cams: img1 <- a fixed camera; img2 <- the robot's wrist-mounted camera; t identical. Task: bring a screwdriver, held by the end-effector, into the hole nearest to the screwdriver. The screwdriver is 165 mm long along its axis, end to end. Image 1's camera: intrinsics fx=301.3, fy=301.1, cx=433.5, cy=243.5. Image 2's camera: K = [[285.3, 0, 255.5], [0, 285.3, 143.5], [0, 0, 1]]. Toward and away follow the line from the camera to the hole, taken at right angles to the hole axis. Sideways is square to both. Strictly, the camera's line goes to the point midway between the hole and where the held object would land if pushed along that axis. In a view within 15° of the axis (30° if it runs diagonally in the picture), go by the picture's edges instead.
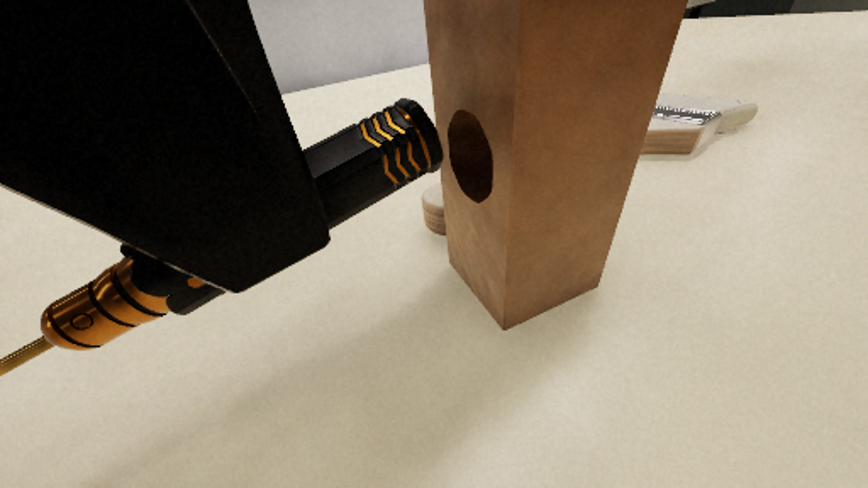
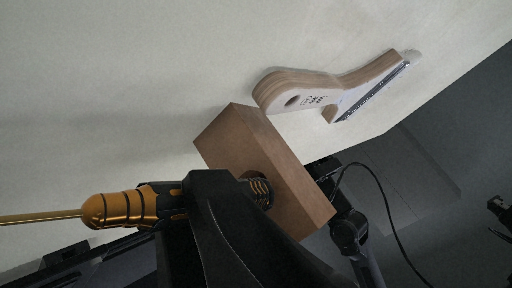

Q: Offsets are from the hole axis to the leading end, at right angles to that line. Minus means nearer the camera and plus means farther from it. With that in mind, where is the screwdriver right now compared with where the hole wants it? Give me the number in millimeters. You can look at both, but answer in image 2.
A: -9.1 mm
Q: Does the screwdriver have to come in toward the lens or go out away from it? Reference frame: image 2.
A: out
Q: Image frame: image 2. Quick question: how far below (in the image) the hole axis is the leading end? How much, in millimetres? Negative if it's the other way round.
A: 4.0
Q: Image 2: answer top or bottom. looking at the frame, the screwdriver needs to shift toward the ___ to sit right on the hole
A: top
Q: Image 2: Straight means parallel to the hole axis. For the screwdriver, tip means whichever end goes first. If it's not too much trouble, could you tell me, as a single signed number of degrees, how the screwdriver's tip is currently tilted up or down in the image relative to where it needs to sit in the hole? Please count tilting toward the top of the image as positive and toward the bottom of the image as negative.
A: -9°
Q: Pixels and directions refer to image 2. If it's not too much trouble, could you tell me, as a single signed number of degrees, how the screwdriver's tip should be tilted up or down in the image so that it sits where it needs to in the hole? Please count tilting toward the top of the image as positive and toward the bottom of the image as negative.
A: +9°
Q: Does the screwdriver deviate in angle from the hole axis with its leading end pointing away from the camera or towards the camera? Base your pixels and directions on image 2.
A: towards
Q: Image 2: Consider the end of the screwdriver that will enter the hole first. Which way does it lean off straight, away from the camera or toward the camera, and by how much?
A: Toward the camera, 10°
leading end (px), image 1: (423, 133)
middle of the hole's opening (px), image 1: (468, 158)
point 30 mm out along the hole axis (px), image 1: (355, 190)
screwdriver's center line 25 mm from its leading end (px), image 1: (337, 181)
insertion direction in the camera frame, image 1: [0.91, -0.32, 0.27]
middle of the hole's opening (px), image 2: (253, 190)
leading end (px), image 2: (261, 195)
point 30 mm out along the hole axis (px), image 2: (223, 200)
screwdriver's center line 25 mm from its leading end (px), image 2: (227, 198)
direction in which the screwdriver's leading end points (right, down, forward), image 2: [0.66, 0.07, 0.75]
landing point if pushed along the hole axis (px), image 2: (268, 192)
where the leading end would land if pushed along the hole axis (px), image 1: (453, 126)
